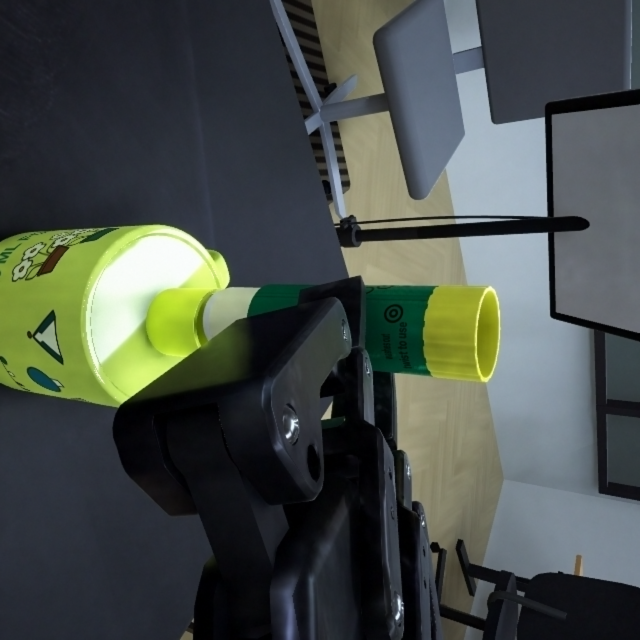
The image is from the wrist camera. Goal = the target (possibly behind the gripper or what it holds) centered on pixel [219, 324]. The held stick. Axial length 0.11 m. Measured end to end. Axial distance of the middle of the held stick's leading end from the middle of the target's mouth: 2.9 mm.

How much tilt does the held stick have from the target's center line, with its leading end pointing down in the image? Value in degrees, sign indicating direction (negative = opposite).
0

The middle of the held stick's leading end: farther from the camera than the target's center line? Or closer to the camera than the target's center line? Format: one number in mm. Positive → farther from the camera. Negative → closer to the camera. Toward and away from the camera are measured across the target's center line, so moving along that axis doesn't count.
-2

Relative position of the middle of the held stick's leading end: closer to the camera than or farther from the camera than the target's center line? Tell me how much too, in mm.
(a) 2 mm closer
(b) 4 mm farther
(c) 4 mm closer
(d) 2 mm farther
a
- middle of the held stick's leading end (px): [222, 319]
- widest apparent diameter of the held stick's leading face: 59 px
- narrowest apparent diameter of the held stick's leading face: 40 px
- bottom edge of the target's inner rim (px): [217, 357]
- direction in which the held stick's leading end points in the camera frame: [-0.85, -0.04, 0.52]
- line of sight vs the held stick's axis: 48 deg
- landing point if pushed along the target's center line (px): [217, 319]
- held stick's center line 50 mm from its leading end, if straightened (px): [324, 324]
